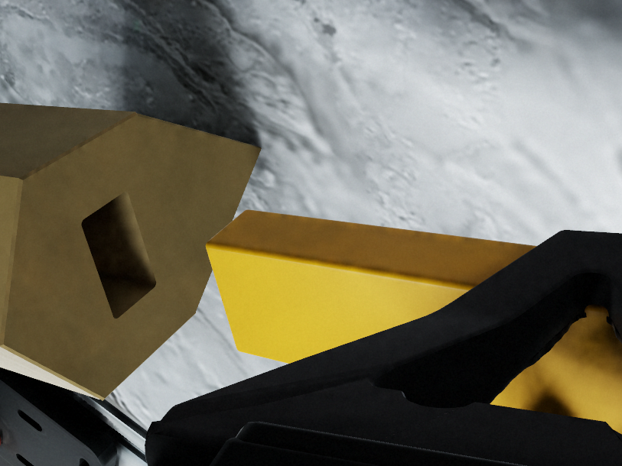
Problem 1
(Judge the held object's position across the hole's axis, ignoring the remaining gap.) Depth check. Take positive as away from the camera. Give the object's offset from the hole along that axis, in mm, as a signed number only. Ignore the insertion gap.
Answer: -8.8
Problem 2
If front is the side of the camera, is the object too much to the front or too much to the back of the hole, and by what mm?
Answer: Too much to the front, 8.8 mm.
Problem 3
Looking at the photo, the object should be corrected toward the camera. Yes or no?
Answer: No
